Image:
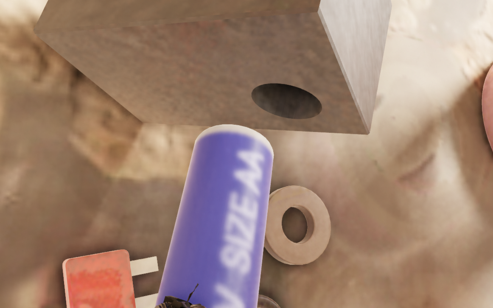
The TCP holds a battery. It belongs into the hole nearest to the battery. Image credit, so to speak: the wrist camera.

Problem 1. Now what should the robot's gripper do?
Tilt the battery's back end 5 deg left and 17 deg away from the camera, pivoting on its leading end. Shift the battery 8 mm right and 9 mm away from the camera. Then push it straight in.
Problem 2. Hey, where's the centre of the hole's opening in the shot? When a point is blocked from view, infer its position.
(286, 102)
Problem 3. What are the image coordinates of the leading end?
(235, 142)
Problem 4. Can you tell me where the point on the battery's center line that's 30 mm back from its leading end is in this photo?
(208, 297)
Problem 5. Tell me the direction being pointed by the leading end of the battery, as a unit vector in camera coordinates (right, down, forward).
[0.15, -0.78, 0.61]
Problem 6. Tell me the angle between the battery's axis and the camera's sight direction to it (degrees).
52 deg
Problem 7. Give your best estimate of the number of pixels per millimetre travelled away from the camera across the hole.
2.1
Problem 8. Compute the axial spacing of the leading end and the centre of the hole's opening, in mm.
15 mm
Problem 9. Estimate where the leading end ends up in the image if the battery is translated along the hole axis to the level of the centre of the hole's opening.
(254, 73)
